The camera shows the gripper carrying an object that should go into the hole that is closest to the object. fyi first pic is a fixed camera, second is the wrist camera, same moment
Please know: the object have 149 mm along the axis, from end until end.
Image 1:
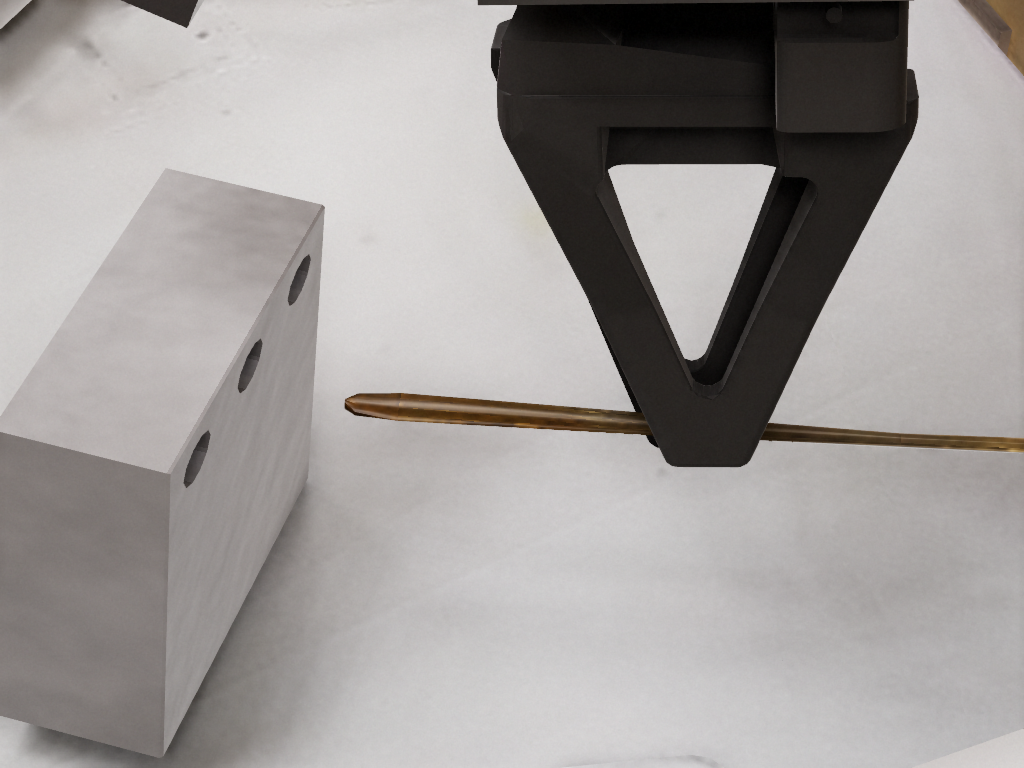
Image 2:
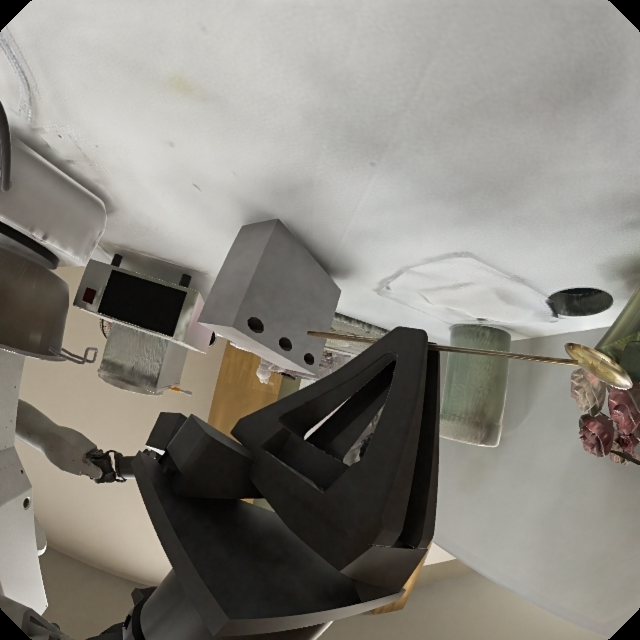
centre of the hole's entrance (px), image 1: (250, 366)
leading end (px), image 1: (344, 403)
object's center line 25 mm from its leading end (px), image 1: (485, 412)
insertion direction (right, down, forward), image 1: [-0.96, -0.23, 0.15]
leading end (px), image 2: (308, 333)
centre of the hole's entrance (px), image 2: (285, 344)
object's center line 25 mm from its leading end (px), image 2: (343, 337)
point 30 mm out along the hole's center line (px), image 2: (329, 351)
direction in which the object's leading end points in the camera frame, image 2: [-0.70, -0.05, 0.71]
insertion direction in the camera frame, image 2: [-0.83, -0.07, 0.55]
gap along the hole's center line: 16 mm
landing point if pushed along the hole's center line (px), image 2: (285, 330)
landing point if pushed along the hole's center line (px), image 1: (256, 382)
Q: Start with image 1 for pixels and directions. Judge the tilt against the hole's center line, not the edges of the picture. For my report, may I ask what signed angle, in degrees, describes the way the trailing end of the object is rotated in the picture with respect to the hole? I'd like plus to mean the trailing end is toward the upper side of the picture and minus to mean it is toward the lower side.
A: +10°
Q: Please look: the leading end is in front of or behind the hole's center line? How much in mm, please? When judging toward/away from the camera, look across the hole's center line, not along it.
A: 8 mm behind
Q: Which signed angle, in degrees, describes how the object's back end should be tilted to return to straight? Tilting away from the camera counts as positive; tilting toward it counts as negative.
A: -6°
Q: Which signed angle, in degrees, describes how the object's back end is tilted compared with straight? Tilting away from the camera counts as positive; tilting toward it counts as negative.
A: +6°
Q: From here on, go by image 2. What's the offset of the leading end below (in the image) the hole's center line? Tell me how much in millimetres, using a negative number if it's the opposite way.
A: -8
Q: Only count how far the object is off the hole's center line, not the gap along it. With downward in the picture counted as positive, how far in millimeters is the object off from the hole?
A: -8 mm
